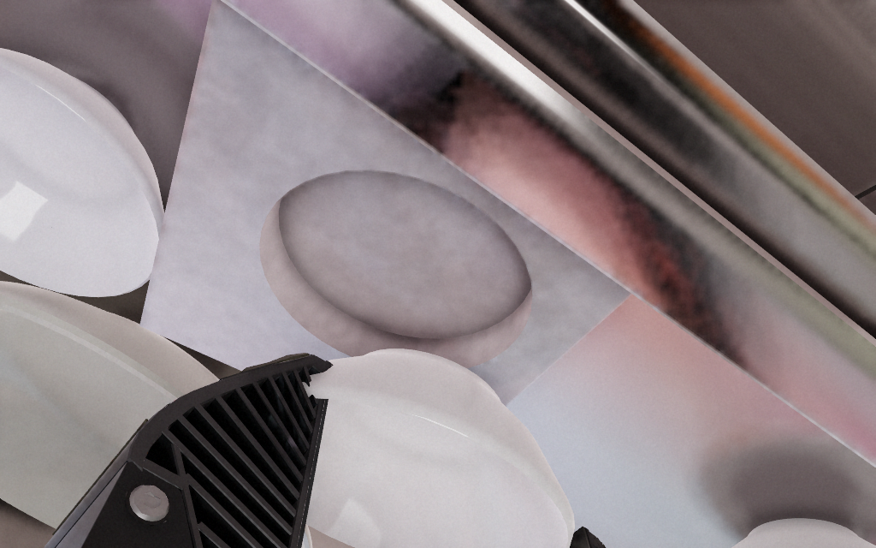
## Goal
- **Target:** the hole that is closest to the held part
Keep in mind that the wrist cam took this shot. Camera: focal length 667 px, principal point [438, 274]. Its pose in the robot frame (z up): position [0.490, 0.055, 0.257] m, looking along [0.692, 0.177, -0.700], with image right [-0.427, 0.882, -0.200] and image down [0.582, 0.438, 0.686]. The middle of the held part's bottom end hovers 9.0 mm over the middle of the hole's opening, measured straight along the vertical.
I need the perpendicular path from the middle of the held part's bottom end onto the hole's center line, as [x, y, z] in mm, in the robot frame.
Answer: [-19.0, -18.6, 0.0]
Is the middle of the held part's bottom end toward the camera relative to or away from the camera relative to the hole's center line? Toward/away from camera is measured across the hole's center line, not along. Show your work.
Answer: Leading end at [425, 399], hole at [392, 285]
Gap along the axis ≈ 9.0 mm
Pushed straight in, it lands at [433, 367]
Its miss has a component of 66.5 px away from the camera
Scale that way ≈ 2.92 px/mm
Offset = 66.5 / 2.92 = 22.8 mm
So: Away
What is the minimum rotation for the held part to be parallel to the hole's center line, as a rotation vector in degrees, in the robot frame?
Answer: [-2, -4, 0]
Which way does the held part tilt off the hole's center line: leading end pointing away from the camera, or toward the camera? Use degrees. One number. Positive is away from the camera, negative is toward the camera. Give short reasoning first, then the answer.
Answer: If it were straight, the held part would be seen about 56° from end-on
It's seen about 60° from end-on
Its back end leans 60 - 56 = 4° away from the camera, so its leading end points toward the camera
So: -4
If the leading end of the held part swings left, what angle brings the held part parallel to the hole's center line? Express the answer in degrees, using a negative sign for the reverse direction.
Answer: 3
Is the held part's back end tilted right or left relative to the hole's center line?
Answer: Left
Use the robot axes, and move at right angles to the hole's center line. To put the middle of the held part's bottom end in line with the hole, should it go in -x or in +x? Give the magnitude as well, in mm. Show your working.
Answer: Move right ≈ -13.7 mm, along [-0.23, 0.97, 0.00]
Move away from the camera ≈ -22.8 mm, along [0.97, 0.23, 0.00]
x: -13.7 × -0.23 + -22.8 × 0.97 = -19.0 mm
So: 19.0 mm -x
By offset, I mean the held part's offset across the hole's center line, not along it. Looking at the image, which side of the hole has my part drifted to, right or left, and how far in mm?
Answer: Right, 13.7 mm
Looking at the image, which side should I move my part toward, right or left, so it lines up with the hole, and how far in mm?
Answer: Left, 13.7 mm
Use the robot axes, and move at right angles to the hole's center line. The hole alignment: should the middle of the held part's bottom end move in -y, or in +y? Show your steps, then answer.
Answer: Move right ≈ -13.7 mm, along [-0.23, 0.97, 0.00]
Move away from the camera ≈ -22.8 mm, along [0.97, 0.23, 0.00]
y: -13.7 × 0.97 + -22.8 × 0.23 = -18.5 mm
So: -y
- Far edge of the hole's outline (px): [373, 364]
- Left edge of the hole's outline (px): [259, 245]
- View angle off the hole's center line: 48 degrees
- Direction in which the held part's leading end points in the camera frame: [0.26, -0.71, 0.65]
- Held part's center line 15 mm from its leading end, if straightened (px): [409, 458]
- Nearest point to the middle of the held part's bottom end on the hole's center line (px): [381, 317]
